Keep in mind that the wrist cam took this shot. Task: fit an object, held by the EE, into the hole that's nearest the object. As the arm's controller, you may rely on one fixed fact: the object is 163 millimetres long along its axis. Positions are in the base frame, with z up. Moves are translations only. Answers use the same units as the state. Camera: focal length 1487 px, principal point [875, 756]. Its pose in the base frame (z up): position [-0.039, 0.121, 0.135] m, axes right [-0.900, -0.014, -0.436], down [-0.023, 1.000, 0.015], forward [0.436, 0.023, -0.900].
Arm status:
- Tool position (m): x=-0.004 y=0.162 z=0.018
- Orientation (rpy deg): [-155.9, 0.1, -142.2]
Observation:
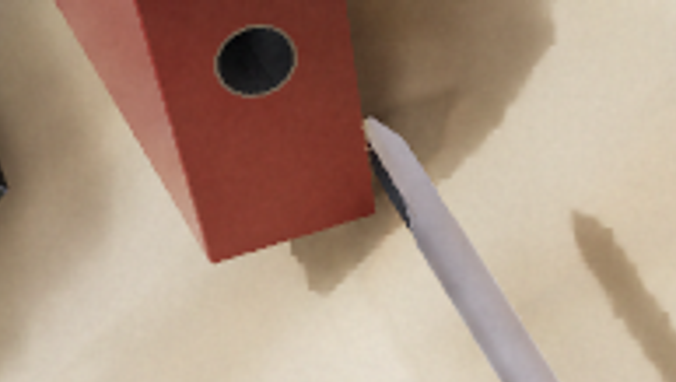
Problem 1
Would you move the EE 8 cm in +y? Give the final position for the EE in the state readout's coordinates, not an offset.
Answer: x=-0.004 y=0.242 z=0.018
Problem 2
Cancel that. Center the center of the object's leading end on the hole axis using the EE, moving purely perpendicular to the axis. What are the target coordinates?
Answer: x=0.002 y=0.166 z=0.017
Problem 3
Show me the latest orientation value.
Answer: [-155.9, 0.1, -142.2]
